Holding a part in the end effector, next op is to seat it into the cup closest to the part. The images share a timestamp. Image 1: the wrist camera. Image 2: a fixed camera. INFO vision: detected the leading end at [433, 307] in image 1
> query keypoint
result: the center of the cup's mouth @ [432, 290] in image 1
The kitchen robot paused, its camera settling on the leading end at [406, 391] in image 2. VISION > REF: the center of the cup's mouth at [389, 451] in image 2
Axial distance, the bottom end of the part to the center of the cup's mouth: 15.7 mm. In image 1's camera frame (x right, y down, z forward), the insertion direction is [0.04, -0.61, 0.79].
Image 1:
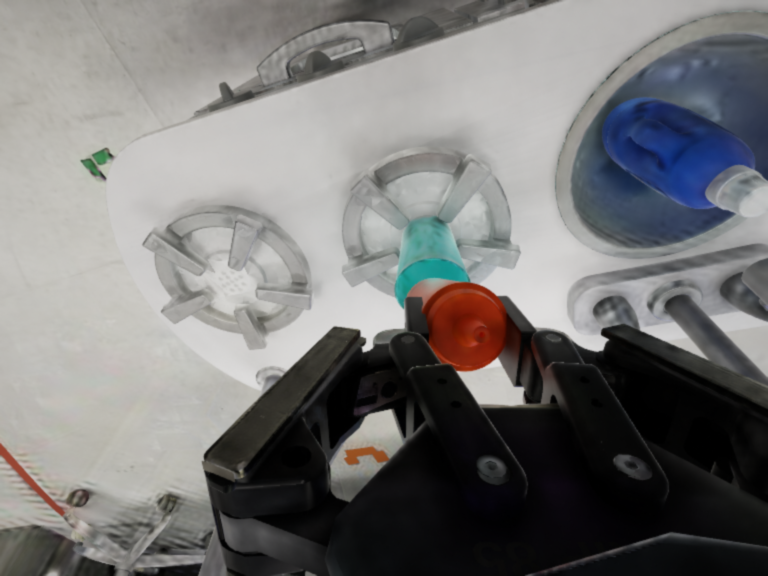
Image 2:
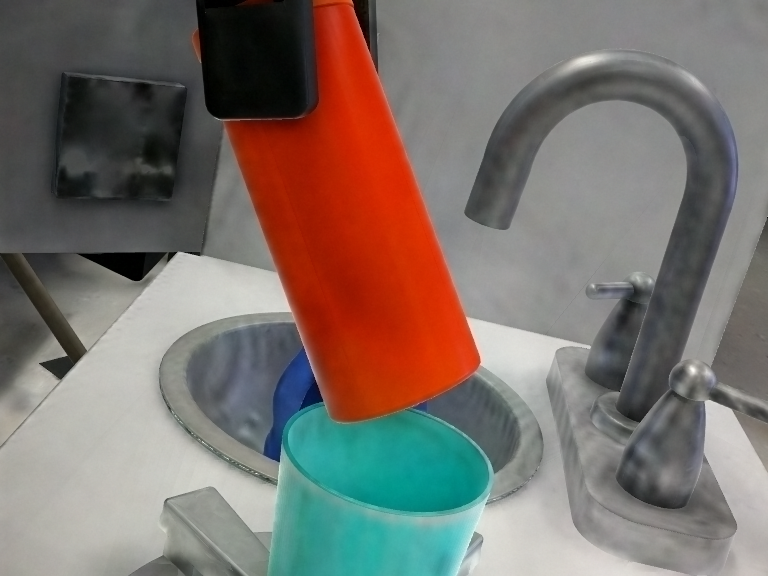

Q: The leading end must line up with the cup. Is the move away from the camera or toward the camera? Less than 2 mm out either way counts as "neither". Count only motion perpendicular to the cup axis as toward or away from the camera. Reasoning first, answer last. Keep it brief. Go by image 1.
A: Image 1: leading end at [433, 307], cup at [432, 290]
Image 2: leading end at [406, 391], cup at [389, 451]
Let g be the gap along the axis, d the offset away from image 1's camera, and s the offset to the right in image 1
s ≈ -0.3 mm
In image 1 it looks 10.1 mm out along the axis: 0.62 g + 0.79 d = 10.1
In image 2 it looks 13.6 mm out along the axis: 0.87 g - 0.04 d + 0.49 s = 13.6
Solving: g = 15.8 mm, d = 0.4 mm
=> neither
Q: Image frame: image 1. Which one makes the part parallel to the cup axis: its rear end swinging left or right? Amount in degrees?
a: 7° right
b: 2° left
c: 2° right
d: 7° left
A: d
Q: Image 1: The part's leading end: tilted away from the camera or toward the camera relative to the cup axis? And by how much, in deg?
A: 36° away
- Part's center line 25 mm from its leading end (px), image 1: [439, 310]
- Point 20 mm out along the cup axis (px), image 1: [434, 311]
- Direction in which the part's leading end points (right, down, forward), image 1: [-0.01, -0.02, 1.00]
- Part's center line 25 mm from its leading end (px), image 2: [366, 286]
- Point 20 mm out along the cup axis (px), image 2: [408, 373]
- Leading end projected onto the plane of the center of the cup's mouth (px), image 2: [391, 452]
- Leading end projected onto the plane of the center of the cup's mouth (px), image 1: [432, 291]
